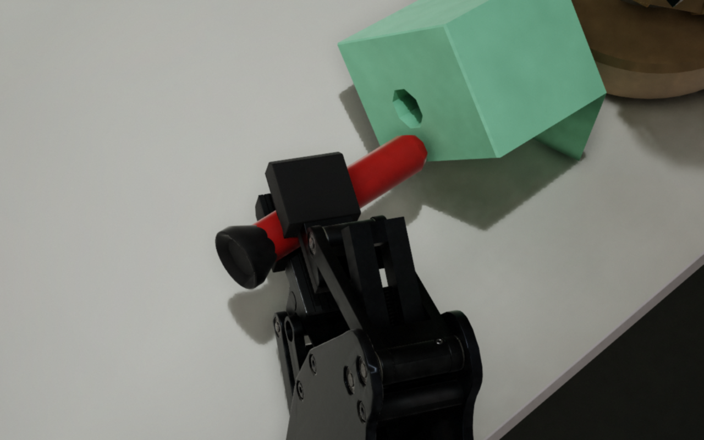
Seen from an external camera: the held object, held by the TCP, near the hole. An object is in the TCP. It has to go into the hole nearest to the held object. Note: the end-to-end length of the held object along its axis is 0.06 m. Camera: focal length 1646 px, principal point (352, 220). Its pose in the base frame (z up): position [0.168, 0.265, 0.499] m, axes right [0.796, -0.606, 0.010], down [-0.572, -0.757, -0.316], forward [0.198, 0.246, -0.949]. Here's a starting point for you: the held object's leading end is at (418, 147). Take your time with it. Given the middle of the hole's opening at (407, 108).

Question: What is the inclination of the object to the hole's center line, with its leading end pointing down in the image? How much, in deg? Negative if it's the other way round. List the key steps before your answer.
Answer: Leading end at (418, 147)
50 mm back along its center line: (267, 241)
If it were straight, that would be at (265, 236)
The difference has a component of 4.4 px down in the image
At about 4.12 px/mm, that's 4.4 / 4.12 = 1.1 mm
Its rear end leans asin(1.1 / 50) = 1° that way, so its leading end points up in the image
Answer: -1
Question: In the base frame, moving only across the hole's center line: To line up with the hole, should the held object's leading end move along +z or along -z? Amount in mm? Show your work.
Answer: Move down in the image ≈ -10.0 mm, along [-0.09, -0.95, -0.30]
Move farther from the camera ≈ -1.3 mm, along [-0.28, 0.31, -0.91]
z: -10.0 × -0.3 + -1.3 × -0.91 = 4.2 mm
Answer: +z, 4.2 mm
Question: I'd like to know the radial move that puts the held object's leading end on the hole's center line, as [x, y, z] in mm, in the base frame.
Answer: [1.3, 9.1, 4.2]
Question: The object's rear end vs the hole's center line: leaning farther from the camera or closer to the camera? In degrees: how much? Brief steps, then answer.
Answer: If it were straight, the object would be seen about 59° from end-on
It's seen about 59° from end-on
Its rear end leans 59 - 59 = 0°
Answer: 0 degrees
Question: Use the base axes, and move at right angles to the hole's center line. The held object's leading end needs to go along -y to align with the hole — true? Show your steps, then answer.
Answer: Move down in the image ≈ -10.0 mm, along [-0.09, -0.95, -0.30]
Move farther from the camera ≈ -1.3 mm, along [-0.28, 0.31, -0.91]
y: -10.0 × -0.95 + -1.3 × 0.31 = 9.1 mm
Answer: no
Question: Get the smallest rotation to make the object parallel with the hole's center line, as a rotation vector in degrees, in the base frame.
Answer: [0, 1, -1]
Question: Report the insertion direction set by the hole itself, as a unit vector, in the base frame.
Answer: [0.96, 0.00, -0.29]
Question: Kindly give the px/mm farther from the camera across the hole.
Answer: 2.0
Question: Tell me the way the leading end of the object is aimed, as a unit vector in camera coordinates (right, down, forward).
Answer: [0.75, -0.47, 0.46]
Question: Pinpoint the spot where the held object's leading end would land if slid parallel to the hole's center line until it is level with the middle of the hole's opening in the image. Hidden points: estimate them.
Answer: (424, 143)
